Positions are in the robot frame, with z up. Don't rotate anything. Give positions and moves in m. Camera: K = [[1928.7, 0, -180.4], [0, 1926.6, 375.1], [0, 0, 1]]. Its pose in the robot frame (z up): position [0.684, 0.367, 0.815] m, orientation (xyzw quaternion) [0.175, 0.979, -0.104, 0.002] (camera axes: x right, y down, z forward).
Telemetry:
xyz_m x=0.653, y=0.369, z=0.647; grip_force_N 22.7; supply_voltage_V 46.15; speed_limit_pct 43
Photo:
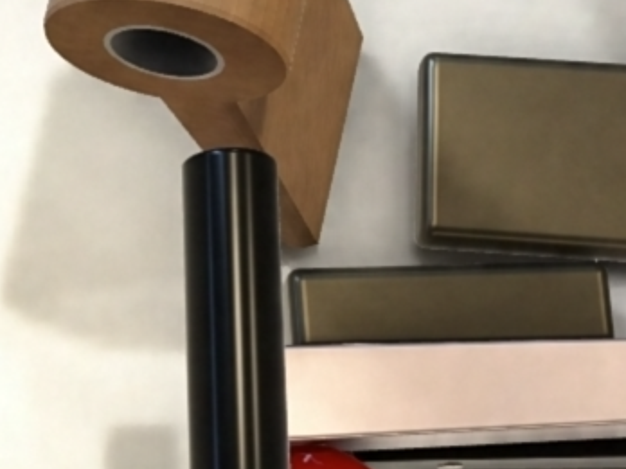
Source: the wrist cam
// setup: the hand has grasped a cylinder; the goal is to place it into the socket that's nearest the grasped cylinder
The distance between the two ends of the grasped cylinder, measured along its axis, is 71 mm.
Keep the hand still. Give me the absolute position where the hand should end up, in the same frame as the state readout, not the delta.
x=0.653, y=0.369, z=0.647
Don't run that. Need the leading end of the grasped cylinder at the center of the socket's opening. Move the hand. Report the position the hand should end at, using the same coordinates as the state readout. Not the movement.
x=0.653, y=0.356, z=0.643
